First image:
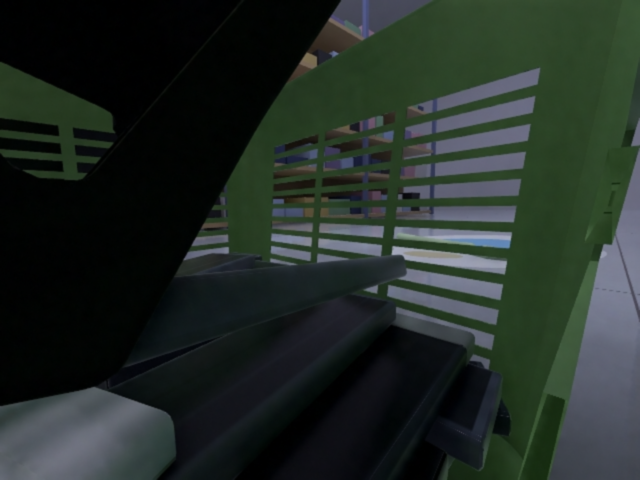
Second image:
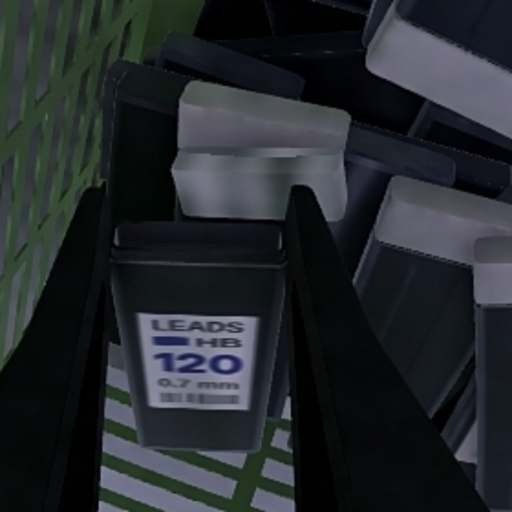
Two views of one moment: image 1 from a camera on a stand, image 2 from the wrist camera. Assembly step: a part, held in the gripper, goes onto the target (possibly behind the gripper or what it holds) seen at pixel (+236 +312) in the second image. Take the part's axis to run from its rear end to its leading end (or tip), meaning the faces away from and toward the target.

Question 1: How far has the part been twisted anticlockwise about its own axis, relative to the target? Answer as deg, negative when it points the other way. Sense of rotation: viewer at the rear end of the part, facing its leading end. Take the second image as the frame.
2
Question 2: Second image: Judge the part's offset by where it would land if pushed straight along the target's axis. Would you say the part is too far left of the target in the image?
Yes
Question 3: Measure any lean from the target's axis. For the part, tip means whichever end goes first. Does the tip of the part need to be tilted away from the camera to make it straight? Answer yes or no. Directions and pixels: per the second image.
yes
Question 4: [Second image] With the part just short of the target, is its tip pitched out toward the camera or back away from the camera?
Out toward the camera
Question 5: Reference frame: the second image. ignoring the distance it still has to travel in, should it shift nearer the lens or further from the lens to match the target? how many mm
further from the lens, 1.1 mm
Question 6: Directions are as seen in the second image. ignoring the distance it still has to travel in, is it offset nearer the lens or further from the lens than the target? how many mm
nearer the lens, 1.1 mm
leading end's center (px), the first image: [292, 300]
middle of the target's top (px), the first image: [283, 337]
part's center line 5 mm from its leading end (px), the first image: [289, 280]
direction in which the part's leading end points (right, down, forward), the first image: [0.14, 0.98, -0.11]
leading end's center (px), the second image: [200, 343]
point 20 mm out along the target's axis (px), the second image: [213, 382]
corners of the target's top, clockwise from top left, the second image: [174, 155], [336, 190], [280, 425], [165, 395]
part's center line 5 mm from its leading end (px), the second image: [199, 363]
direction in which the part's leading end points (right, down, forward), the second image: [0.09, -0.72, 0.69]
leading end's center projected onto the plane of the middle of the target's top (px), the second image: [214, 302]
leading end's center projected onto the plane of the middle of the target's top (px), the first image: [293, 345]
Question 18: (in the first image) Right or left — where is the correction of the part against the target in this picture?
Left
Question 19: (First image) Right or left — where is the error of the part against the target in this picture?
Right
